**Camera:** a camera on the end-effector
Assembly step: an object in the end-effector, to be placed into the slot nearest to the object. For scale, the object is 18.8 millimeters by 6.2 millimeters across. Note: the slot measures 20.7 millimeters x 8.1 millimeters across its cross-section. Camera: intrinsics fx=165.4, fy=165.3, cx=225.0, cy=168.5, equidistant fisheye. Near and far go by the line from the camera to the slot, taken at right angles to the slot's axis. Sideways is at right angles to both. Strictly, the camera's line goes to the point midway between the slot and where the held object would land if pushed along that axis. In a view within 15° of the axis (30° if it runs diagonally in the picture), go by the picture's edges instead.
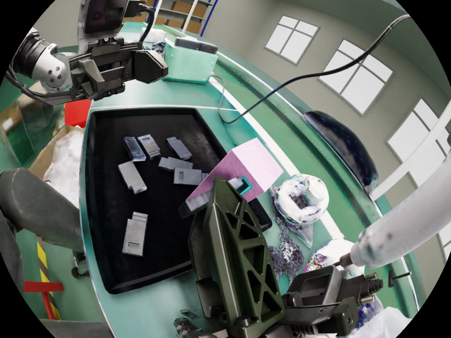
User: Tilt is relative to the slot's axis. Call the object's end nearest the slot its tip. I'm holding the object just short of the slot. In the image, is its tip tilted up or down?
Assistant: Down

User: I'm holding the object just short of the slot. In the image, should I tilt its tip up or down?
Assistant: Up

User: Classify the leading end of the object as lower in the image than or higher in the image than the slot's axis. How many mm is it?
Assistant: higher, 3.9 mm

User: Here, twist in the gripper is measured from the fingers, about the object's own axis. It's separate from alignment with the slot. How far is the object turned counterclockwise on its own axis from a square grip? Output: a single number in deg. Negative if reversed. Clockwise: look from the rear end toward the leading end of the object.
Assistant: -5

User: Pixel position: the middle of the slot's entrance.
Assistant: (237, 189)

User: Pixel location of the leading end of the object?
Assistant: (233, 186)

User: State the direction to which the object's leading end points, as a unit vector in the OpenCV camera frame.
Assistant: [0.68, -0.27, 0.69]

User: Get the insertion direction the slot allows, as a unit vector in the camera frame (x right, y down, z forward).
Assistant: [0.61, -0.37, 0.70]

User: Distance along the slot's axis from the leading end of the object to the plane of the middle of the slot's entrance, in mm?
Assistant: 2.9 mm

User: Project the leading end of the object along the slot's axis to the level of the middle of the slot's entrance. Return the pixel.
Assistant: (235, 184)

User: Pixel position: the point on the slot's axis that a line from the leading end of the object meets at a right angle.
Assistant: (235, 191)
